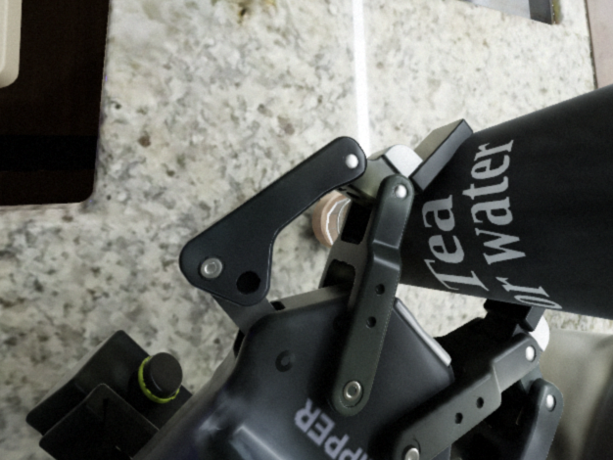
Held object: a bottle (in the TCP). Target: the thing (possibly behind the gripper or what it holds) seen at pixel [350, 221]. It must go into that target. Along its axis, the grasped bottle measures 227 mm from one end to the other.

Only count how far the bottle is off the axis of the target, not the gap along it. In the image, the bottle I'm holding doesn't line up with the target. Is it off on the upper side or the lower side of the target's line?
lower
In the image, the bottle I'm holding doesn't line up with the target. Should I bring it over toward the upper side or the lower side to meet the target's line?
upper
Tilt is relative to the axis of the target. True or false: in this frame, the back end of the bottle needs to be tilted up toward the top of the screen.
False
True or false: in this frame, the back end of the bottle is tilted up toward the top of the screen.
True
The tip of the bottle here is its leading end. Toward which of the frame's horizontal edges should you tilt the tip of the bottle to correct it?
Toward the top edge
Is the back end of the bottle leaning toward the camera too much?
No
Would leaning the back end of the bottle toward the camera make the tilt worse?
No
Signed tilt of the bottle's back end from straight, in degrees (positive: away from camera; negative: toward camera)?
+5°
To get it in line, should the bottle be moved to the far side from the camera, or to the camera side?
To the far side from the camera, 2.4 mm.
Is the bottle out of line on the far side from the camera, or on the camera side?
On the camera side, 2.4 mm.
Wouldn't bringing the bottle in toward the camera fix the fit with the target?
No
